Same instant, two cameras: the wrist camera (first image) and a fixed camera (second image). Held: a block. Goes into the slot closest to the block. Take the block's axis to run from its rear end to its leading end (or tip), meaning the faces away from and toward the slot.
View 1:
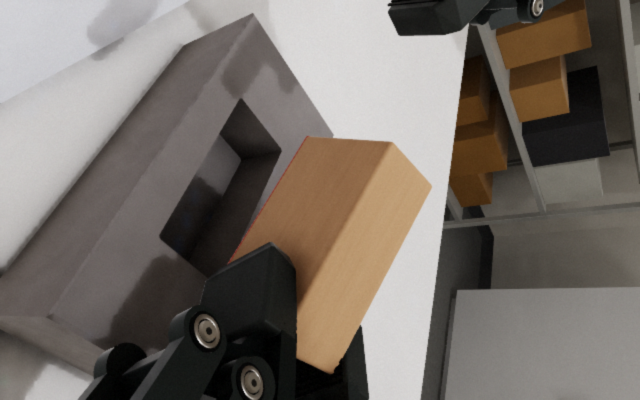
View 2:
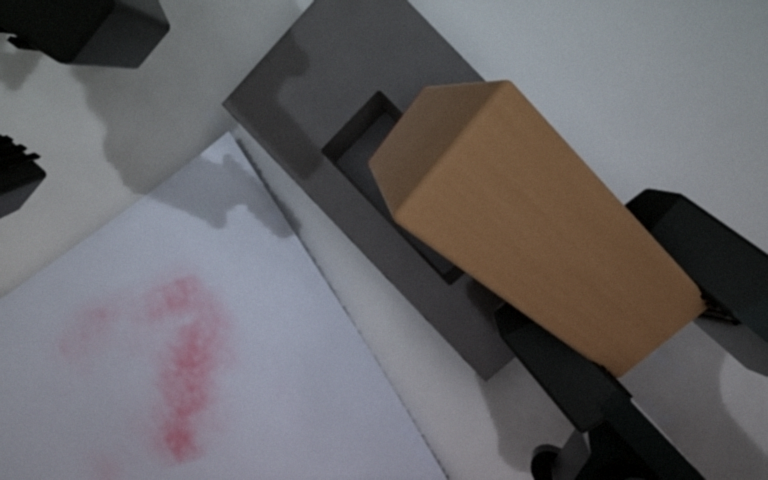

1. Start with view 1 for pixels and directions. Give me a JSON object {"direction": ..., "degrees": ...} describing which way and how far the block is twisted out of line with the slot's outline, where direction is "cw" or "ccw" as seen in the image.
{"direction": "ccw", "degrees": 8}

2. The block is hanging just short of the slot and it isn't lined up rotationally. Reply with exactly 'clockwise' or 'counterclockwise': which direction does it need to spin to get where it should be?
clockwise

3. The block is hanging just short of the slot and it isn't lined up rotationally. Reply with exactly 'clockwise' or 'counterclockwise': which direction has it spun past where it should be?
counterclockwise

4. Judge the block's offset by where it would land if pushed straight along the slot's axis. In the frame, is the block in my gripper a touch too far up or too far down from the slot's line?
down

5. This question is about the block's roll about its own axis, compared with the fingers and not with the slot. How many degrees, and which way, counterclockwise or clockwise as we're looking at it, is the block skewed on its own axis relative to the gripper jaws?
7 degrees counterclockwise

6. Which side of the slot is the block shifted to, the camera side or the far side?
The camera side, 3.1 mm.

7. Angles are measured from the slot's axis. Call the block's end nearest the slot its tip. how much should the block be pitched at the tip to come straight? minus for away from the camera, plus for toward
+21°

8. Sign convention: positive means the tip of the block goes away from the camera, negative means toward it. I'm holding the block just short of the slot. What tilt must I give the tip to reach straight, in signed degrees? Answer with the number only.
-21

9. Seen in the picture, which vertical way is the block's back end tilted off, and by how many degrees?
Down, 13°

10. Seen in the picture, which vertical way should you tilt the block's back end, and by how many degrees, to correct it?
Up, 13°

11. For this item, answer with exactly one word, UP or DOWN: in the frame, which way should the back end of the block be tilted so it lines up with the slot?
UP
